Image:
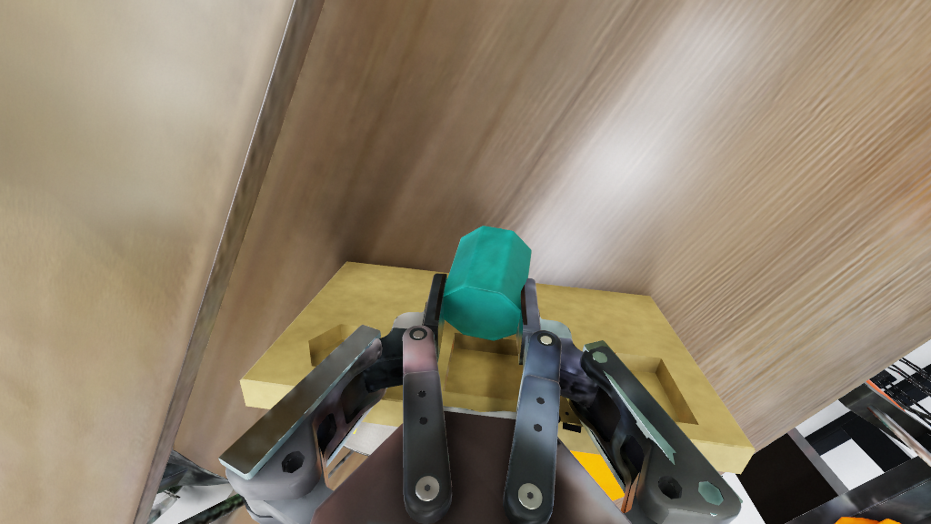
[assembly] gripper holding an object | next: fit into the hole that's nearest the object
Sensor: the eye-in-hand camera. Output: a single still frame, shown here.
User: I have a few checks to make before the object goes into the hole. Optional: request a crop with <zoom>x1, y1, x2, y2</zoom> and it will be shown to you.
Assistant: <zoom>360, 220, 620, 480</zoom>
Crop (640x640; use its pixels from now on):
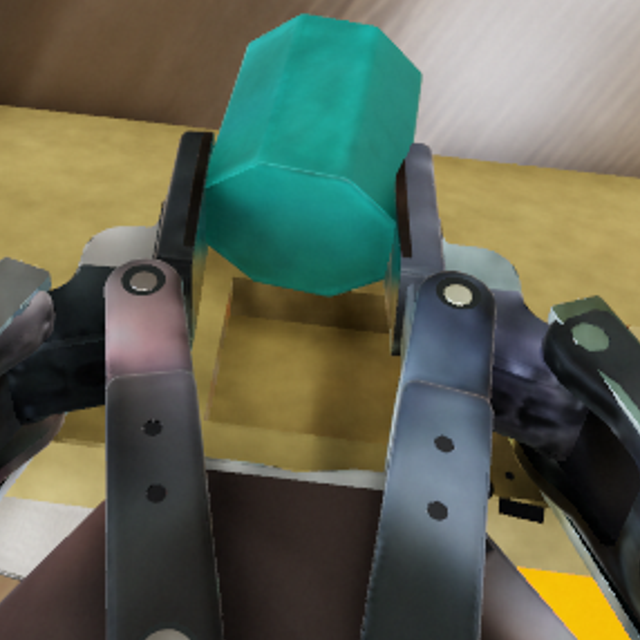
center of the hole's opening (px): x=315, y=353
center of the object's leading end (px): x=308, y=210
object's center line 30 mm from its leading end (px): x=321, y=115
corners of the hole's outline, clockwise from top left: x=232, y=276, x=407, y=298, x=419, y=449, x=203, y=420
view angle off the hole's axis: 49.4°
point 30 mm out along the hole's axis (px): x=332, y=230
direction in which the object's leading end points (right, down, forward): [-0.04, 0.69, 0.72]
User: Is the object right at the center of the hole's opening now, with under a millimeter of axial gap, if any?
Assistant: no
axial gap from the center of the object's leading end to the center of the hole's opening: 20.4 mm
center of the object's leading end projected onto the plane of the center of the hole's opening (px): x=299, y=287
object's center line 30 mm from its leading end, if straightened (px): x=323, y=84
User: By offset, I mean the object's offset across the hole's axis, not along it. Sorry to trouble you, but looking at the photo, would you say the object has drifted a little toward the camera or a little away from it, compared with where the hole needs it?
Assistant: away
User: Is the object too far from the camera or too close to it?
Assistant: Too far from the camera, by 21.1 mm.
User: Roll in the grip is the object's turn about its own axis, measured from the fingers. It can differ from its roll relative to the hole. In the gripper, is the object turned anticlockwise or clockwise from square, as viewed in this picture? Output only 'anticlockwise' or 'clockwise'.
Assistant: clockwise
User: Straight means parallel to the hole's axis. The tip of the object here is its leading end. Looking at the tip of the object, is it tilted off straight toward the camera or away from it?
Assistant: Away
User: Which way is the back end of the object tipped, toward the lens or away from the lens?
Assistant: Toward the lens
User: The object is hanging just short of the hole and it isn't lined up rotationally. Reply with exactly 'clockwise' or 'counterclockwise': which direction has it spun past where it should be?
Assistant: clockwise
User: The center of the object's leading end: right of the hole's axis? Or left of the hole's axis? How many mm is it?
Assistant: left, 5.1 mm
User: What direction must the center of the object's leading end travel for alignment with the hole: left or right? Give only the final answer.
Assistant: right
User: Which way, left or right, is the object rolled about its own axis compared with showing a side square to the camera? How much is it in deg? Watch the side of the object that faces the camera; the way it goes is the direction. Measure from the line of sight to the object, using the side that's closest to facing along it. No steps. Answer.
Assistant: left, 3.9°
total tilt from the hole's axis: 20.3°
